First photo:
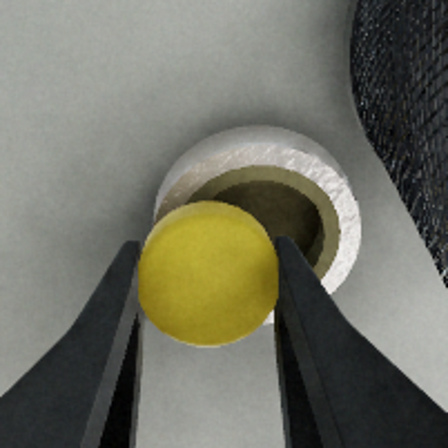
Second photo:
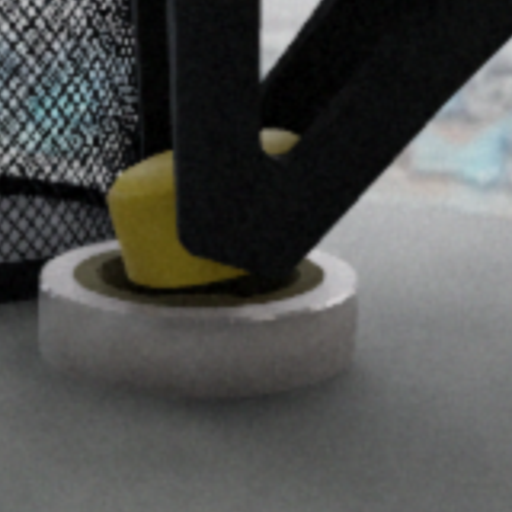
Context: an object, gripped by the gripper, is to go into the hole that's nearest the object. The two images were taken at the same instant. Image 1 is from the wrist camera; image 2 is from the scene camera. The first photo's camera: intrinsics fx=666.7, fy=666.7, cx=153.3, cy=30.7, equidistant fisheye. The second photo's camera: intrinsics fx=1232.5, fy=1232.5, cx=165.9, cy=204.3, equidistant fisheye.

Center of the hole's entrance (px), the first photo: [257, 241]
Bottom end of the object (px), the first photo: [208, 266]
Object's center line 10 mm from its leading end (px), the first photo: [208, 280]
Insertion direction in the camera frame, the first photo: [0.07, -0.20, 0.98]
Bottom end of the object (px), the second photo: [228, 246]
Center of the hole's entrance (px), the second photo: [198, 271]
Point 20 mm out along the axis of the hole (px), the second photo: [199, 137]
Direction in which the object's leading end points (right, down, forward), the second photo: [0.25, 0.94, 0.23]
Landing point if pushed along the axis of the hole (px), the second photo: [227, 291]
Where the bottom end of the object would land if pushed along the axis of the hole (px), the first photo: [208, 251]

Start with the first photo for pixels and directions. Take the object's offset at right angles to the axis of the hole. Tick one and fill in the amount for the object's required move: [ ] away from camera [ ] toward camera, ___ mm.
Toward camera, 2 mm

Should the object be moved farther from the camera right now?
No

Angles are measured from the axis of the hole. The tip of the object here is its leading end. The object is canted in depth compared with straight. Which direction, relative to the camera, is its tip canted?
Away from the camera

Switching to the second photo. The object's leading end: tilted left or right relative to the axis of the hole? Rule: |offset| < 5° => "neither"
Right
